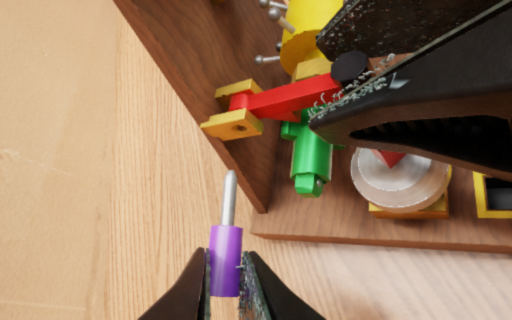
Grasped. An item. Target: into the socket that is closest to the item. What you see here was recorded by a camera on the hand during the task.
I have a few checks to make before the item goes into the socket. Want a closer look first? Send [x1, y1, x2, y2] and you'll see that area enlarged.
[140, 80, 330, 270]
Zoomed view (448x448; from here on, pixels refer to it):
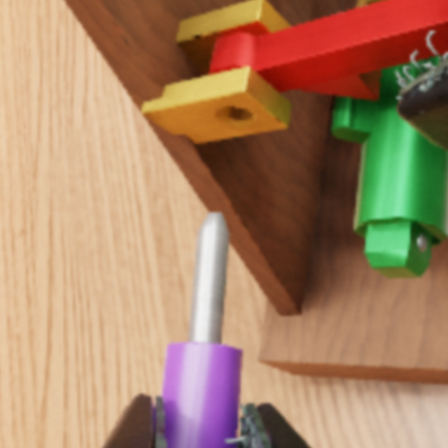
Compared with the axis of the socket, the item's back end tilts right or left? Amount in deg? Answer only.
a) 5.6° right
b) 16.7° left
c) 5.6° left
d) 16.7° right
a
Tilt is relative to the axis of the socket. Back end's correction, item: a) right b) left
b
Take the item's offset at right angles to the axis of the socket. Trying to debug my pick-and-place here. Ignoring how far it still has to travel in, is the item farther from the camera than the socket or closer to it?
Closer
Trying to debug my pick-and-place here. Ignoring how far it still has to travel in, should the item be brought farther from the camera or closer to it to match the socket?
Farther
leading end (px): (215, 213)
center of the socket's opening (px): (236, 116)
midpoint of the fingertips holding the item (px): (199, 427)
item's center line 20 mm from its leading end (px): (206, 319)
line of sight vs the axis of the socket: 63.2°
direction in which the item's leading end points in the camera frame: [0.05, -0.93, 0.36]
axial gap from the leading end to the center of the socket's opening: 23.7 mm
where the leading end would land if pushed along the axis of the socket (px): (236, 103)
